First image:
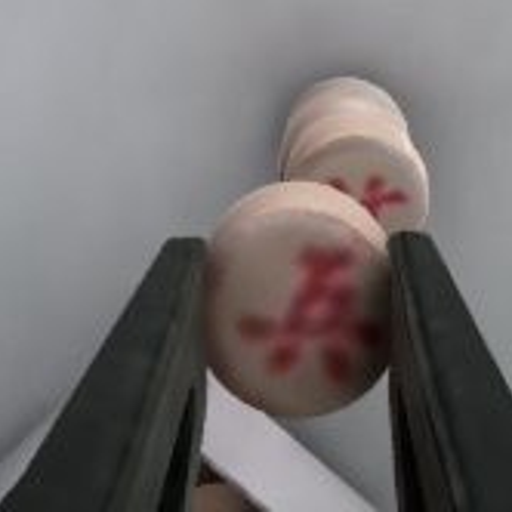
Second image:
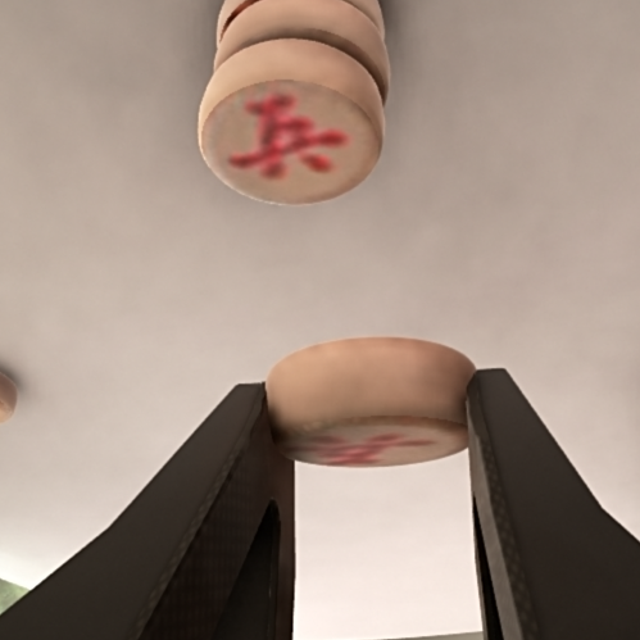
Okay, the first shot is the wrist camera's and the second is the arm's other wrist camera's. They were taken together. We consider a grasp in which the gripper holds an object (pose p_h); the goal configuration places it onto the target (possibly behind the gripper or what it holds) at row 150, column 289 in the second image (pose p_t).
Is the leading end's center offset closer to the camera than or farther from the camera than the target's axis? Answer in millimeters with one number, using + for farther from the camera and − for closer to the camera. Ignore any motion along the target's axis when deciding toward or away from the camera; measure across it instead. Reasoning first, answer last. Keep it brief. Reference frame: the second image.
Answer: The second image: leading end at [371, 369], target at [289, 150]
The first image: leading end at [298, 274], target at [357, 204]
Let g be the gap along the axis, d the offset away from the second image's camera, and s the offset to the right in the second image
s ≈ 11.7 mm
In the second image it looks 25.9 mm out along the axis: 0.71 g + 0.7 d - 0.05 s = 25.9
In the first image it looks 7.8 mm out along the axis: 0.53 g - 0.81 d - 0.26 s = 7.8
Solving: g = 30.7 mm, d = 6.7 mm
=> 6.7

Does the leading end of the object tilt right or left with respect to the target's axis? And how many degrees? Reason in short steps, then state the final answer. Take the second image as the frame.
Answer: Leading end at [371, 369]
10 mm back along its center line: [374, 448]
If it were straight, that would be at [372, 444]
The difference has a component of 3.4 px right
At about 8.38 px/mm, that's 3.4 / 8.38 = 0.4 mm
Its back end leans asin(0.4 / 10) = 2° that way, so its leading end points left
=> left, 2°

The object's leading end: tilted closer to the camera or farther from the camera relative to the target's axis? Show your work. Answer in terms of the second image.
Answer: If it were straight, the object would be seen about 61° from end-on
It's seen about 71° from end-on
Its back end leans 71 - 61 = 10° farther from the camera, so its leading end points closer to the camera
=> closer
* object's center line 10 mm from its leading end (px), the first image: [296, 316]
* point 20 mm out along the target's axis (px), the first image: [367, 279]
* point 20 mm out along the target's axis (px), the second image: [279, 266]
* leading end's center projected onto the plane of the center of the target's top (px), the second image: [370, 185]
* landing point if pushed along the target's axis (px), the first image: [298, 159]

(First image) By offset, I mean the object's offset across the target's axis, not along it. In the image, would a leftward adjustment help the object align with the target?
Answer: No

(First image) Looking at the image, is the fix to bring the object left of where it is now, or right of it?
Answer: The fix is to bring it right.
